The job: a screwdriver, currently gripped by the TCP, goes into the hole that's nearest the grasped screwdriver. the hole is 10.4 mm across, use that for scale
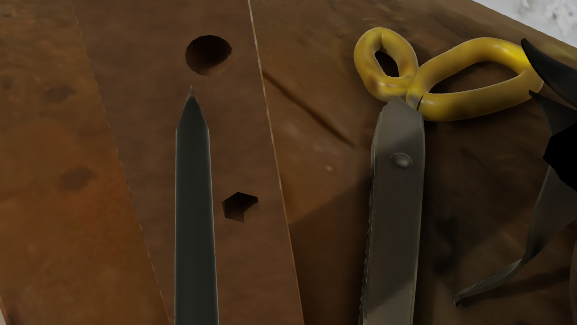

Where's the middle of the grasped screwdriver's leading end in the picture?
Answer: x=191, y=85

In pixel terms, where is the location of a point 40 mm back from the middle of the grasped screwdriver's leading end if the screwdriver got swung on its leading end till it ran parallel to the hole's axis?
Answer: x=185, y=253

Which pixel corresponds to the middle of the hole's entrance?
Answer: x=209, y=56

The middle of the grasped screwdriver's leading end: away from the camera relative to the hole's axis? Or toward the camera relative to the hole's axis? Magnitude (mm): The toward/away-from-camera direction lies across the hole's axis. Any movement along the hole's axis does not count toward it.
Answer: toward, 1.4 mm

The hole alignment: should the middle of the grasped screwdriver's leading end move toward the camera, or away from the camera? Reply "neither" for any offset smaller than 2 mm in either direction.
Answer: neither

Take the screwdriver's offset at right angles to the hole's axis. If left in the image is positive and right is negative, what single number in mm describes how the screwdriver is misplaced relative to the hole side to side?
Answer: +3.6 mm

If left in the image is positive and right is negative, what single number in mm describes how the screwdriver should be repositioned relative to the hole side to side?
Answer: -3.6 mm

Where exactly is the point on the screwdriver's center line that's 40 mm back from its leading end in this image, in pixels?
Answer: x=196, y=281

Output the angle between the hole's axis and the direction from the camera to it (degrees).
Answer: 32 deg

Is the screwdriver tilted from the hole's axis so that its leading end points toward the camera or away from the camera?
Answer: toward

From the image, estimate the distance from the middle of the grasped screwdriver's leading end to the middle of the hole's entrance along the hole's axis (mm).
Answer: 12.9 mm

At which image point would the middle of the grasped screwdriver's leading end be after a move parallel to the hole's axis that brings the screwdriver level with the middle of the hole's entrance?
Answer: x=192, y=50

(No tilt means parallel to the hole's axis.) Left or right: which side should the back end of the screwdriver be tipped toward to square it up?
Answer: Left

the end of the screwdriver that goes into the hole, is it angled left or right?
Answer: left
